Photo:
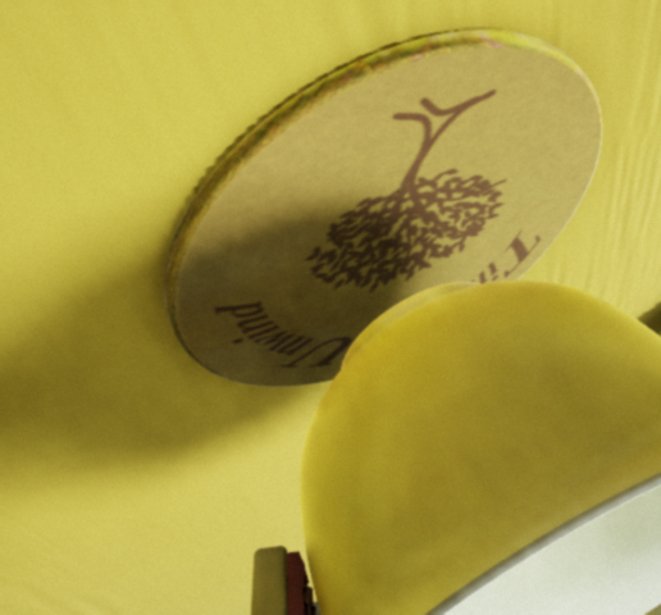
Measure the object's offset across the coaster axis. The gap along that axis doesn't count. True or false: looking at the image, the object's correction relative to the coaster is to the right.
True
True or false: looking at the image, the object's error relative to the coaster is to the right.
False
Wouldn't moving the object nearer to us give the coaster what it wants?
No
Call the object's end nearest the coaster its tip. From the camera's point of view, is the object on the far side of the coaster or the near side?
The near side
